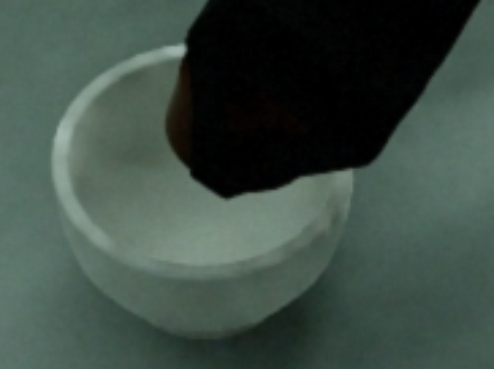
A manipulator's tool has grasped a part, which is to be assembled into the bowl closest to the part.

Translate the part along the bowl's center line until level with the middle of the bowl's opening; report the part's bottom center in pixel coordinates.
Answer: x=239, y=181

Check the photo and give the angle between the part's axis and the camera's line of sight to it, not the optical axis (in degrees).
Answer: 44.1 degrees

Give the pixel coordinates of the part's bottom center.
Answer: x=238, y=137

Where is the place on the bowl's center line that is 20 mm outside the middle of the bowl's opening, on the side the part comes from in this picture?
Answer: x=201, y=117

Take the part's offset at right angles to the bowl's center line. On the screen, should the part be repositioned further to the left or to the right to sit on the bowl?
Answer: It should be repositioned further to the left.

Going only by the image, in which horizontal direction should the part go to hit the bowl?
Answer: Leftward

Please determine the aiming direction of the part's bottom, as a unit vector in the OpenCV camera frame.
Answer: [-0.18, 0.68, 0.71]

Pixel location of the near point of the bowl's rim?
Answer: x=204, y=264

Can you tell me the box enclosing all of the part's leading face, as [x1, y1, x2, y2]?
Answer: [164, 80, 312, 194]

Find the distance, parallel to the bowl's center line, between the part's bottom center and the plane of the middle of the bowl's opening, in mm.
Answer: 22 mm

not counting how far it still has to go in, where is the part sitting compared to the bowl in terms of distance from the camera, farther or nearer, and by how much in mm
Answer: nearer, 10 mm

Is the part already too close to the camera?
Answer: Yes

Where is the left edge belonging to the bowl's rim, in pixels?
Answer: x=67, y=158

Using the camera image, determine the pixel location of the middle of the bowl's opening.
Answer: x=202, y=156

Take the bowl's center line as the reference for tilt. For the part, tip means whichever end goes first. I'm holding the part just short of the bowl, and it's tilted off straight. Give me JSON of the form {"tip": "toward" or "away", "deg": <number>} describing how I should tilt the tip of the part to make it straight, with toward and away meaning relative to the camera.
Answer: {"tip": "away", "deg": 3.3}

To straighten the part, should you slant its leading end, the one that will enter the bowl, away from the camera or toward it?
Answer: away

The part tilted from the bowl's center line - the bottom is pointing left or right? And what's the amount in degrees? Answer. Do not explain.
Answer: Left, 12.6 degrees

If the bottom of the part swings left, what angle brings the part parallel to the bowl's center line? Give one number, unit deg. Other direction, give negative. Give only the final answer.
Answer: -12.6

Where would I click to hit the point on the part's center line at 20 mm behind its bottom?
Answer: x=252, y=94
